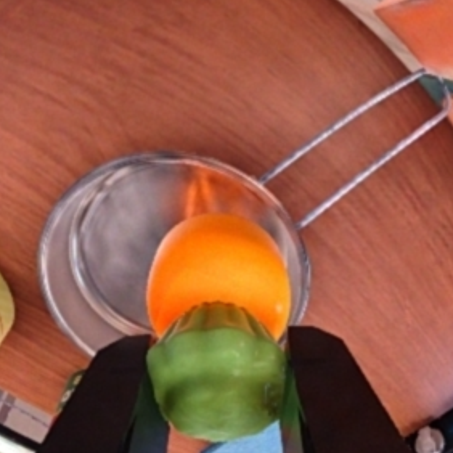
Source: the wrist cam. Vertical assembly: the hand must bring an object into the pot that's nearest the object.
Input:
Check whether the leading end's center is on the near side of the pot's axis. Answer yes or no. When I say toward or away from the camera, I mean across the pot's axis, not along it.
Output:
yes
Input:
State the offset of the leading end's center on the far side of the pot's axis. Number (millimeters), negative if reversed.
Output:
-16.4
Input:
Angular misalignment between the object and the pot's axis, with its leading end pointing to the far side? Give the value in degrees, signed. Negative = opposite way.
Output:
-5
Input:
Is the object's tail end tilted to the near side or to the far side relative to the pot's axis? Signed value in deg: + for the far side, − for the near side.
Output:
5
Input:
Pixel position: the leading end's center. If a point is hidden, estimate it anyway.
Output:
(219, 269)
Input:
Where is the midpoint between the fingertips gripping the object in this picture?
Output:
(220, 359)
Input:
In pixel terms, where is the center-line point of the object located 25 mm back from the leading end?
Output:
(218, 327)
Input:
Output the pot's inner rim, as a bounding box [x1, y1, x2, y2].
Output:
[43, 160, 302, 383]
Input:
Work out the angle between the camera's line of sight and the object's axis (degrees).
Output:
33°
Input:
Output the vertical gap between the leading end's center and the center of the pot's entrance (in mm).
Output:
5.8 mm
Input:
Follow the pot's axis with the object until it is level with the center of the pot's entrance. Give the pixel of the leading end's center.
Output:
(219, 260)
